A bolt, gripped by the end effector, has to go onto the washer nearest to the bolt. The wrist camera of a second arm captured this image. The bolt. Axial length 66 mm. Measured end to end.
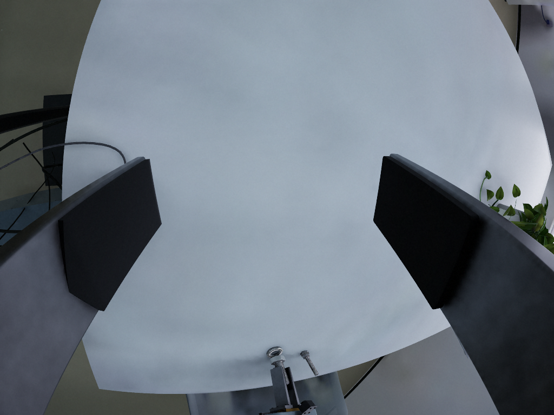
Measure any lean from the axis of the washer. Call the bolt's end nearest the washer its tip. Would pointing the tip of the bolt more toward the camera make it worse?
Yes
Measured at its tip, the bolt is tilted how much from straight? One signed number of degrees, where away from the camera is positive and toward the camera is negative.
-9°
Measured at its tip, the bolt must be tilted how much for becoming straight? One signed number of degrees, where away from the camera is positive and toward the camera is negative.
+9°
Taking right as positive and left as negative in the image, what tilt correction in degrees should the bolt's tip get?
-7°
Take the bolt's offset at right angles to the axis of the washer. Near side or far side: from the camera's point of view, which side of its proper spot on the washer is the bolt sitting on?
Far side
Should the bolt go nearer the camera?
Yes
